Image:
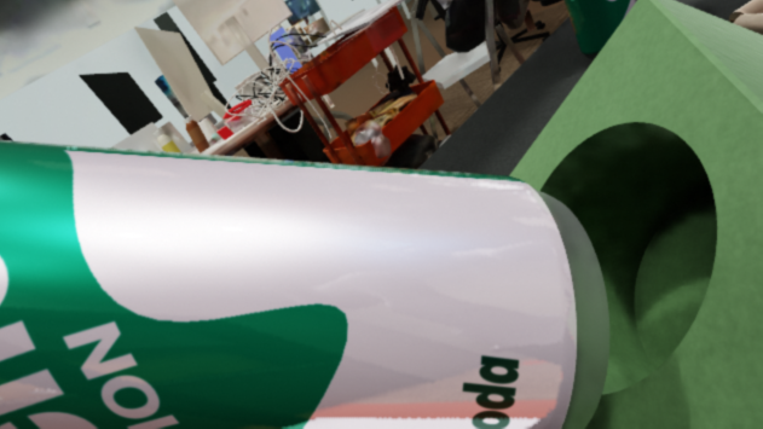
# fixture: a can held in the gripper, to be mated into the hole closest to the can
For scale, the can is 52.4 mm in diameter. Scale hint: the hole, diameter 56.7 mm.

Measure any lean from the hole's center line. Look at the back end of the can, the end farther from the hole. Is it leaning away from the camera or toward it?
Away
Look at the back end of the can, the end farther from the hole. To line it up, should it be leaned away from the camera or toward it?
Toward it
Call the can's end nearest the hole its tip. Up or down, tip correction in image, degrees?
Down 12°
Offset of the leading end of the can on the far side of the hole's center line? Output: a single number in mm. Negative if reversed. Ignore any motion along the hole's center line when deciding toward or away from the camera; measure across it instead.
-4
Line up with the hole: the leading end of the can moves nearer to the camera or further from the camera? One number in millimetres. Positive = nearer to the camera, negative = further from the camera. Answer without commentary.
-4
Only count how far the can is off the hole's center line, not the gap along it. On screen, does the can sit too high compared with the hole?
No
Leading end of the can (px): (533, 310)
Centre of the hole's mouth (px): (585, 252)
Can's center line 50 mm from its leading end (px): (275, 303)
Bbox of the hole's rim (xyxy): [513, 122, 717, 394]
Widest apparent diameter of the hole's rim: 279 px
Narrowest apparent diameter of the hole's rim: 193 px
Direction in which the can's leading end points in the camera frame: [0.99, 0.06, 0.12]
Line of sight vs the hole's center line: 54°
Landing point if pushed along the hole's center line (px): (582, 322)
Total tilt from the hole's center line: 12°
